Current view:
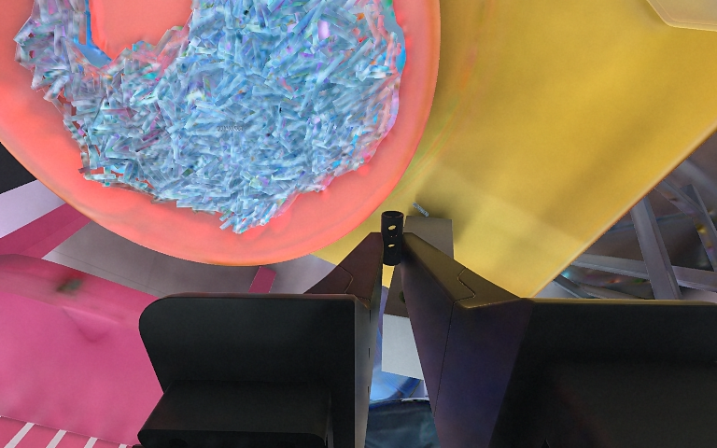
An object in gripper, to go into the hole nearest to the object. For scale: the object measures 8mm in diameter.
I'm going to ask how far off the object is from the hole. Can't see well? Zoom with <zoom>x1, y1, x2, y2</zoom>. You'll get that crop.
<zoom>310, 220, 470, 380</zoom>
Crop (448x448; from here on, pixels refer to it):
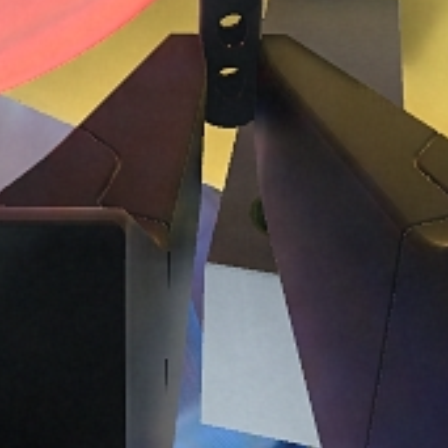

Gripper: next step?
Swing the object's tail end 9° to the near side, pivoting on its leading end. Move the object 0.009 m right and 0.005 m to the far side. Then push it straight in.

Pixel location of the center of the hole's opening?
[286, 215]

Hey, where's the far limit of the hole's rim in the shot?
[286, 193]

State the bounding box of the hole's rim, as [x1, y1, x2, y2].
[254, 193, 318, 238]

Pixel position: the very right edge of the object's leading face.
[256, 118]

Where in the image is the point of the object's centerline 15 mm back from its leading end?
[231, 8]

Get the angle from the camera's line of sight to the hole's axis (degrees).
48°

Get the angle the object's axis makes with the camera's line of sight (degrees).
62°

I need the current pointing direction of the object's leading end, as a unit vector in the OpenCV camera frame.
[0.00, 0.93, 0.36]

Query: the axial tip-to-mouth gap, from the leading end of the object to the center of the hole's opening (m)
0.020 m

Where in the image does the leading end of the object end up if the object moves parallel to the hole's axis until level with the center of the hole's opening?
[221, 231]
